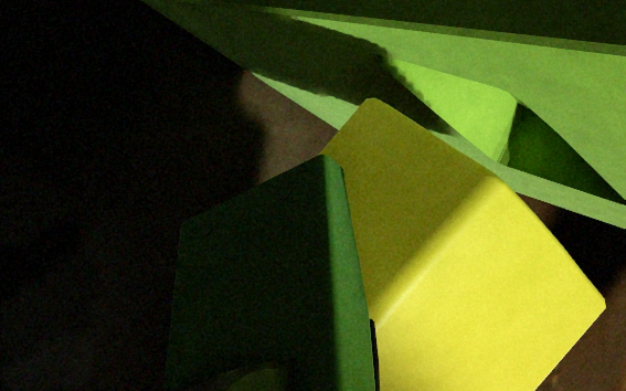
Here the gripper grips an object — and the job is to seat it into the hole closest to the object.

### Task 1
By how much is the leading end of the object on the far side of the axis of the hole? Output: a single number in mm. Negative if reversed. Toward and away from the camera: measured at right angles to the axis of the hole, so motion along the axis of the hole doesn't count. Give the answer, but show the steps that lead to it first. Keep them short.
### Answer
Leading end at (495, 200), hole at (501, 132)
Gap along the axis ≈ 9.6 mm
Pushed straight in, it lands at (530, 132)
Its miss has a component of 11.8 px closer to the camera
Scale that way ≈ 1.88 px/mm
Offset = 11.8 / 1.88 = 6.3 mm
=> -6.3
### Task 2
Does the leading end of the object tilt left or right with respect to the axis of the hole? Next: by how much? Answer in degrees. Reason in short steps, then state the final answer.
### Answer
Leading end at (495, 200)
20 mm back along its center line: (393, 322)
If it were straight, that would be at (422, 341)
The difference has a component of 33.9 px left
At about 8.28 px/mm, that's 33.9 / 8.28 = 4.1 mm
Its back end leans asin(4.1 / 20) = 12° that way, so its leading end points right
=> 12° right
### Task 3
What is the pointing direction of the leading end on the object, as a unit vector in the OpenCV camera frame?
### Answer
[0.63, -0.78, -0.04]
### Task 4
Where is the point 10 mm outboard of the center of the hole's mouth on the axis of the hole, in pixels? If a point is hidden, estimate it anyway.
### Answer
(468, 197)
